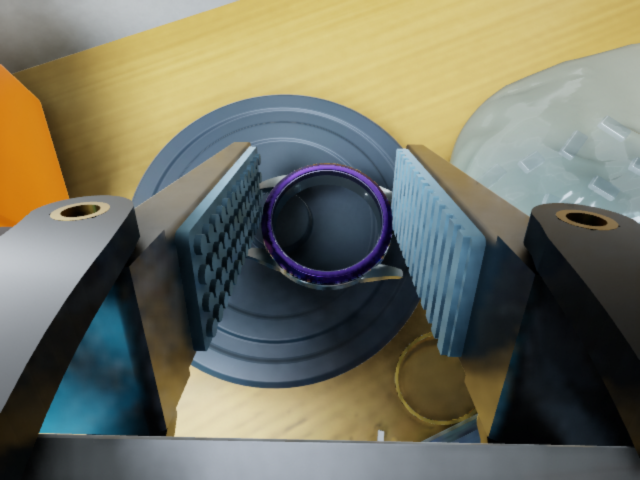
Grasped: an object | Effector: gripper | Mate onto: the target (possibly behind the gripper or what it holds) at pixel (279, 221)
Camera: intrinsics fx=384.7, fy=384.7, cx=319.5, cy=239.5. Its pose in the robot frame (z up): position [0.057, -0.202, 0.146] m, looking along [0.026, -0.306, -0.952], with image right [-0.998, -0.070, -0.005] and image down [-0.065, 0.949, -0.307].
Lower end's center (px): (326, 230)
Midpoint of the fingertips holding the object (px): (327, 185)
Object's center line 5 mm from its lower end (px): (326, 224)
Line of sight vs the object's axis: 23°
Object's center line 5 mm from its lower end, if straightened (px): (326, 225)
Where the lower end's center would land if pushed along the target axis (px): (326, 246)
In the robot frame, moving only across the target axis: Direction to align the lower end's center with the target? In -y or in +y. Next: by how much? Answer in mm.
-y, 8.5 mm
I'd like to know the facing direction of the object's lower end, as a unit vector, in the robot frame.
[-0.01, 0.07, -1.00]
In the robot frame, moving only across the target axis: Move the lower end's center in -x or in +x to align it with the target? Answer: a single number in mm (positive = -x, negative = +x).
-17.6
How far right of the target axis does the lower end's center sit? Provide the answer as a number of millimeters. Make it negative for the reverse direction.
15.3
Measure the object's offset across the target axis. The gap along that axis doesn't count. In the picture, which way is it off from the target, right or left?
right
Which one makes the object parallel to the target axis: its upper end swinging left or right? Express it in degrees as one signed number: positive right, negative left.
-1
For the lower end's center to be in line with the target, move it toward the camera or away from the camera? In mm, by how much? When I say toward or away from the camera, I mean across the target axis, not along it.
Away, 12.2 mm
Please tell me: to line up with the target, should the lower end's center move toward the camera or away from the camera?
Away
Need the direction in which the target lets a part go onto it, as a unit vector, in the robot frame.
[0.00, 0.00, -1.00]
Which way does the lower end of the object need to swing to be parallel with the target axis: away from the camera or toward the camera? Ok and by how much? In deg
Away, 4°
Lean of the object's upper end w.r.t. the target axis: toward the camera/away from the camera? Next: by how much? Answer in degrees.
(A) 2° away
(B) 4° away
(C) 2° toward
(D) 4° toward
B
